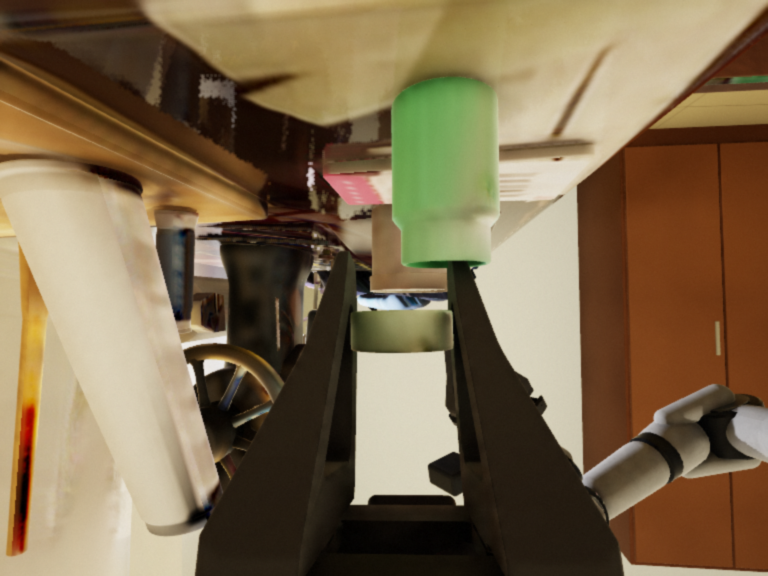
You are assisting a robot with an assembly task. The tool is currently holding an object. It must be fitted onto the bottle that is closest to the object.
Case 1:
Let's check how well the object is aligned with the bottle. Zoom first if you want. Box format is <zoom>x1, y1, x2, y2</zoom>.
<zoom>280, 130, 560, 410</zoom>
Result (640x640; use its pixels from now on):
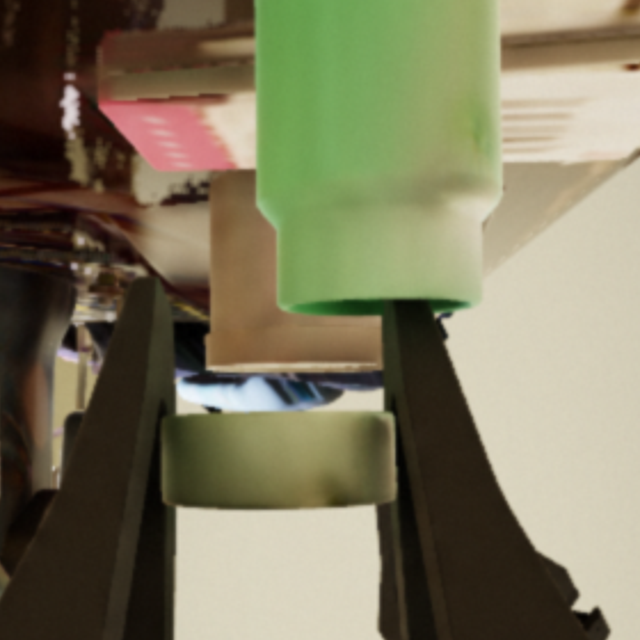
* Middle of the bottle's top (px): x=378, y=308
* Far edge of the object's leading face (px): x=282, y=416
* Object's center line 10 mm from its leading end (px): x=278, y=493
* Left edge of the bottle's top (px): x=276, y=309
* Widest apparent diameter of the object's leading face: 233 px
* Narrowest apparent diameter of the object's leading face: 6 px
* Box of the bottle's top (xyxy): [277, 297, 482, 316]
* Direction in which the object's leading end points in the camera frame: [-0.02, -1.00, 0.08]
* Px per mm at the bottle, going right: 8.2
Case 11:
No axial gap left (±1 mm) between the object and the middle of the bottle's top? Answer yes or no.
No
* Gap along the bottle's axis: 13.1 mm
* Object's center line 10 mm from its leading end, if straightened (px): x=277, y=492
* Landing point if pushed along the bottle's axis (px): x=276, y=311
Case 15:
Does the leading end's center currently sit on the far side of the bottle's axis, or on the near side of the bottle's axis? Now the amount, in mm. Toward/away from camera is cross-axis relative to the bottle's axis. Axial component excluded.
Hard to tell from this view: probably between 4.0 mm to the near side and 7.0 mm to the far side. I'd look again from closer, or from another side.
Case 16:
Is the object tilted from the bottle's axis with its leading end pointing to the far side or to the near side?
Far side
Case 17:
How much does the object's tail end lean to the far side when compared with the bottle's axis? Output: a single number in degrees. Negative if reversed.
-2
